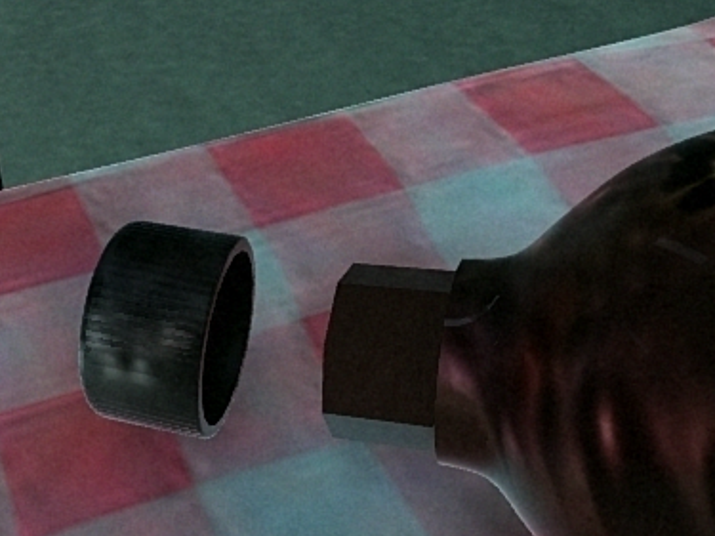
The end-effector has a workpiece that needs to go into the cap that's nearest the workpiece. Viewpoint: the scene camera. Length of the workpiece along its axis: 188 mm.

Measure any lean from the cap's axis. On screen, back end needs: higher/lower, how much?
Lower, 4.3°
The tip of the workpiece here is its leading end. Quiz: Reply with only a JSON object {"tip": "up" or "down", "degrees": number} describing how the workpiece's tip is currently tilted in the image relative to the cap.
{"tip": "down", "degrees": 4.3}
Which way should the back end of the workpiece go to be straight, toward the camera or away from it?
Away from the camera, by 5.0°.
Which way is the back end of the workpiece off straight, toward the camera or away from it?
Toward the camera, by 5.0°.
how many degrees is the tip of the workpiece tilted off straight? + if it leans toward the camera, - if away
-5.0°
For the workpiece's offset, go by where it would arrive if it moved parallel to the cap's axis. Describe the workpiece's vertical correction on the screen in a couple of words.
Move it down
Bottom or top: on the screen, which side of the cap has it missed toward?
top
